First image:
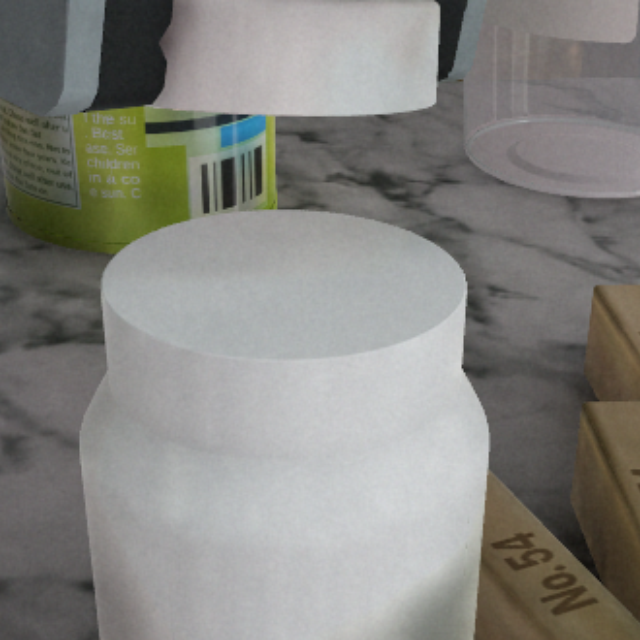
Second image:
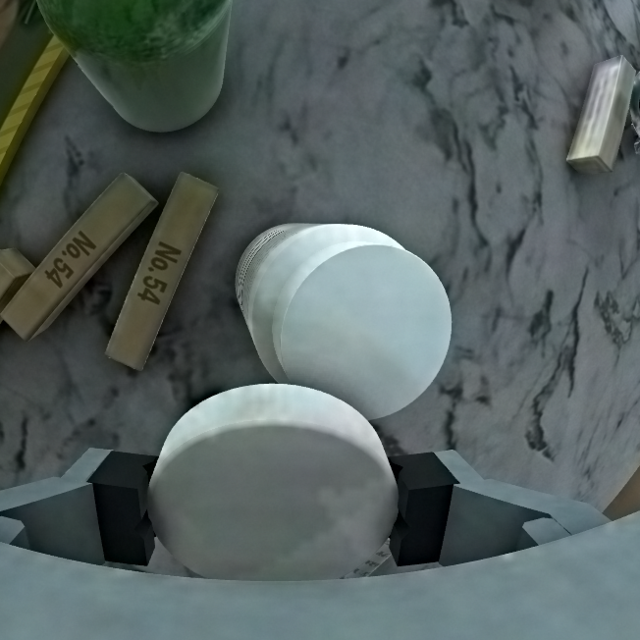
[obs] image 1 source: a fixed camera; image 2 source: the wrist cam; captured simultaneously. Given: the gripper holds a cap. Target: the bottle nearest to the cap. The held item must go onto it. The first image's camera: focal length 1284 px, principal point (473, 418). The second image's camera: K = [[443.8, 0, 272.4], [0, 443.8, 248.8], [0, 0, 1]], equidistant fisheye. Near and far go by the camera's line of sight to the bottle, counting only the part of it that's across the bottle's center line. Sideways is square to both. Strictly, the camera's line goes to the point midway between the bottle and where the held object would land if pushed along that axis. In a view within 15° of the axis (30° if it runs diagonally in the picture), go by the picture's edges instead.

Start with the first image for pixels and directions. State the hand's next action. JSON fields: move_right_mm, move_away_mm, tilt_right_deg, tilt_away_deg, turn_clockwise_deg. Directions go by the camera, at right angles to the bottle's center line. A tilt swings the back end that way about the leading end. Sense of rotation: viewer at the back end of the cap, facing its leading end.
{"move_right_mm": 2.9, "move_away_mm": -36.0, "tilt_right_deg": -1, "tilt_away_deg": -10, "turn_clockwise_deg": 0}
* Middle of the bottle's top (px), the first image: (287, 275)
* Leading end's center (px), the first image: (259, 93)
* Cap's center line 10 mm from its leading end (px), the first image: (259, 14)
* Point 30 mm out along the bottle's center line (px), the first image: (284, 5)
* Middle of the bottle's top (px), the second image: (372, 337)
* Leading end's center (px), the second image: (272, 480)
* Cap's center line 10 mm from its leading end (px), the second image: (272, 513)
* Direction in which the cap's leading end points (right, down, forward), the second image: [0.00, -0.18, 0.98]
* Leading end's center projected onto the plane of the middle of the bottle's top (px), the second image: (266, 456)
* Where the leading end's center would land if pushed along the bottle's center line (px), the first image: (261, 166)
